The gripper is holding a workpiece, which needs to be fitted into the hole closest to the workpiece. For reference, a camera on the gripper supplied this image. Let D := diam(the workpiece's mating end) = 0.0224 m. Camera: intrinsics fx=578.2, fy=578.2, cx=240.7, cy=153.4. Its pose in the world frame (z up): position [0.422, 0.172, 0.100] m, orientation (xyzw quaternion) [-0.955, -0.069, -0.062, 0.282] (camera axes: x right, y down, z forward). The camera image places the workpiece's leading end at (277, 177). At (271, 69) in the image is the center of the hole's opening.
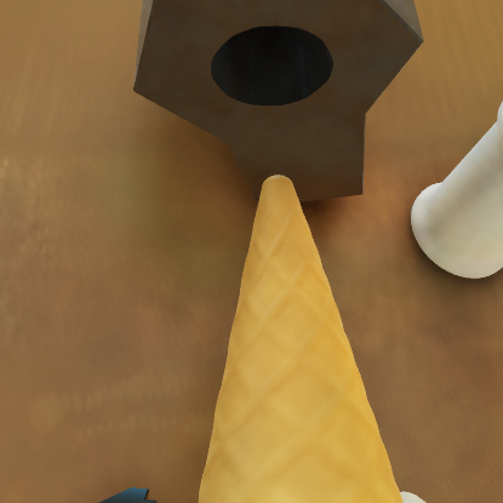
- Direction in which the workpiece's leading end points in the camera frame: [-0.03, -0.88, 0.48]
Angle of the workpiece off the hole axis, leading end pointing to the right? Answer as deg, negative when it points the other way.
-0.4
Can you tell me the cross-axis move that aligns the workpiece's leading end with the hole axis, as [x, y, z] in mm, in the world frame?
[-1.9, -0.2, 8.7]
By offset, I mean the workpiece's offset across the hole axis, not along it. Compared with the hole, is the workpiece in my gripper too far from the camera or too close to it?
It's too far from the camera.
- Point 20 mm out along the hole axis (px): (277, 158)
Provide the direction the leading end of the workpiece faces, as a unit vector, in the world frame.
[-0.14, 0.99, 0.06]
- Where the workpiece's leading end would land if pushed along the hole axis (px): (272, 98)
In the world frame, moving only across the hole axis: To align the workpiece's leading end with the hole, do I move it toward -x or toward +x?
-x
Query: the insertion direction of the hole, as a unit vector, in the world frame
[-0.12, 0.99, 0.00]
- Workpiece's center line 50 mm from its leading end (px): (297, 485)
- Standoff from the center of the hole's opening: 18.6 mm
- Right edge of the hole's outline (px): (333, 65)
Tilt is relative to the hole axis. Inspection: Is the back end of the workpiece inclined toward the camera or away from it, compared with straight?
The back end is inclined 3.5° away from the camera.
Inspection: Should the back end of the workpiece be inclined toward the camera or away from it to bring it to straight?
The back end should be inclined 3.5° toward the camera.
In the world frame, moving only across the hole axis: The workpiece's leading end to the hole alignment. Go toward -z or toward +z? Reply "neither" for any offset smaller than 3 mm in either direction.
+z
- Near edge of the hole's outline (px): (269, 25)
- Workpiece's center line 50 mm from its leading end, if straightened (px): (295, 485)
